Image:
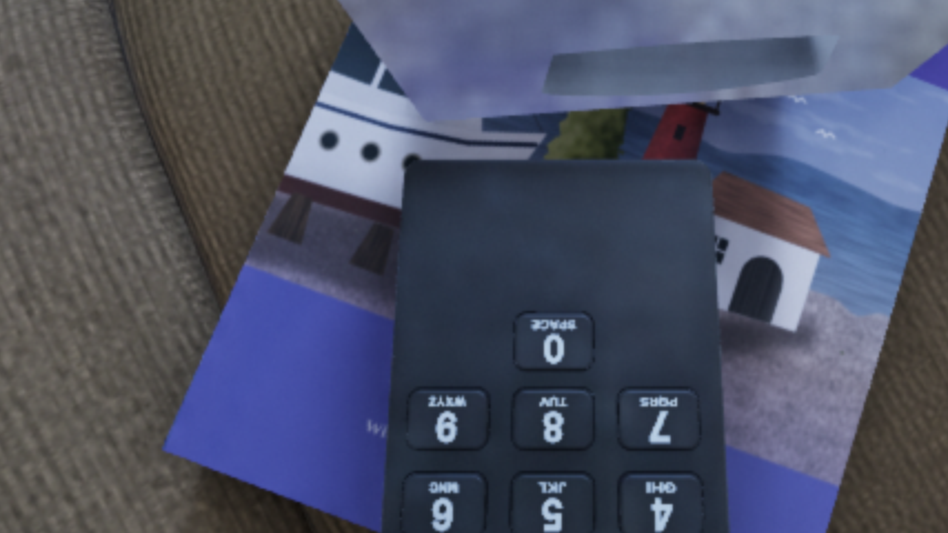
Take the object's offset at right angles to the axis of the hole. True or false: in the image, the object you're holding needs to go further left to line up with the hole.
False

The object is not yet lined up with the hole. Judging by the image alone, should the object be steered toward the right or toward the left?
Toward the right

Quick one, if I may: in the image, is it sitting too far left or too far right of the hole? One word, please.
left

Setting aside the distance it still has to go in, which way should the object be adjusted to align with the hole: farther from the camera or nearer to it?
Farther

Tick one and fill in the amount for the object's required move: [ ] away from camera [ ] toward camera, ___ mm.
Away from camera, 4.4 mm

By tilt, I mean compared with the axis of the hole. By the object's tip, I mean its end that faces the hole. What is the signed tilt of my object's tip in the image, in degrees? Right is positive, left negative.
5°

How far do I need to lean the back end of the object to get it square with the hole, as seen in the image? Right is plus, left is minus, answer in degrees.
5°

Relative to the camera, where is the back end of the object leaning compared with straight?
Away from the camera

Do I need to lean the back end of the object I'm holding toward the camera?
Yes.
